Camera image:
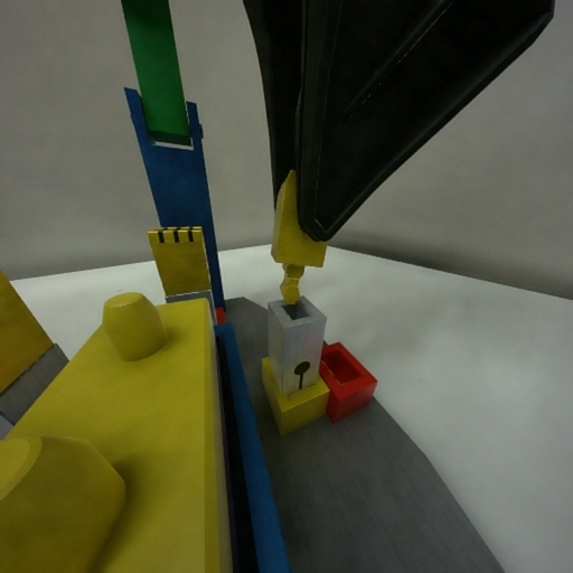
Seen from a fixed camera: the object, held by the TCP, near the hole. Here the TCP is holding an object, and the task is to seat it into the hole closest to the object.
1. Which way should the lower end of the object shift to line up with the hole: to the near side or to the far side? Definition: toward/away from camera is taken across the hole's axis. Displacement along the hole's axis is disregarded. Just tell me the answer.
Near side
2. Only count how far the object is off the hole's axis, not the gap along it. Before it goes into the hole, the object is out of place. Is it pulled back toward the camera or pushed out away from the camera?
Pushed out
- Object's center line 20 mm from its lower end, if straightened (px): (289, 260)
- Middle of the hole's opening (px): (295, 308)
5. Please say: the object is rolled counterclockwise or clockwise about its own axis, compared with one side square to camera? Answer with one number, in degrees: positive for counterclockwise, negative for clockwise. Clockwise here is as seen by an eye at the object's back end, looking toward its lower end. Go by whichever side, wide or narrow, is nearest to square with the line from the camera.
13.7
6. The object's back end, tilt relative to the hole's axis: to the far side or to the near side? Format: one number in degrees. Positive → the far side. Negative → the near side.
8.4
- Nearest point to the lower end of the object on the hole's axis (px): (295, 304)
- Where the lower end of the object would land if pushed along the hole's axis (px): (287, 303)
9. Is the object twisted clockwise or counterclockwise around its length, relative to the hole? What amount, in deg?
14.0° clockwise
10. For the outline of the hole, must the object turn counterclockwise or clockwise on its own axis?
Counterclockwise
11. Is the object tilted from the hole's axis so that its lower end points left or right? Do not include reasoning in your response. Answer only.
Left
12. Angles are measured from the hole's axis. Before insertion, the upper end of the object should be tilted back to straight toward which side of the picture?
Left
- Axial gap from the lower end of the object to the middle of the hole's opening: 2.4 mm
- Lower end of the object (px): (287, 299)
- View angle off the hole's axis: 57.5°
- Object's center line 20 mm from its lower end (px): (294, 259)
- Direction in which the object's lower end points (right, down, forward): [-0.14, 0.95, 0.29]
